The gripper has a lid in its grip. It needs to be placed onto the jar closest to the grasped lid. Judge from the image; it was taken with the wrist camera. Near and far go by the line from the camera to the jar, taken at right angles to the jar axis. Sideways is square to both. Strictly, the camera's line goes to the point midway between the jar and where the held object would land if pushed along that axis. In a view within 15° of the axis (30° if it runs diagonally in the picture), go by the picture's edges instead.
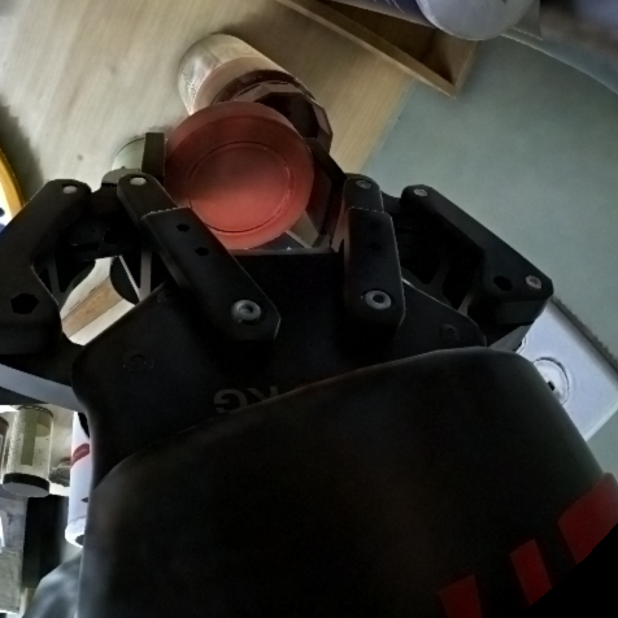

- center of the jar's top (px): (278, 149)
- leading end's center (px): (233, 169)
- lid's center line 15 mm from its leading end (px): (239, 191)
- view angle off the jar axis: 33°
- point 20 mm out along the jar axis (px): (296, 173)
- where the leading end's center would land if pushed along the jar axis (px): (227, 158)
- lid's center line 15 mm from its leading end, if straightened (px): (243, 190)

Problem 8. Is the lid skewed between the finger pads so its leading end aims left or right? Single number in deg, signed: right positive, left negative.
-1

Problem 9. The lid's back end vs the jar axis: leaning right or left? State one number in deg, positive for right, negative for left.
-4
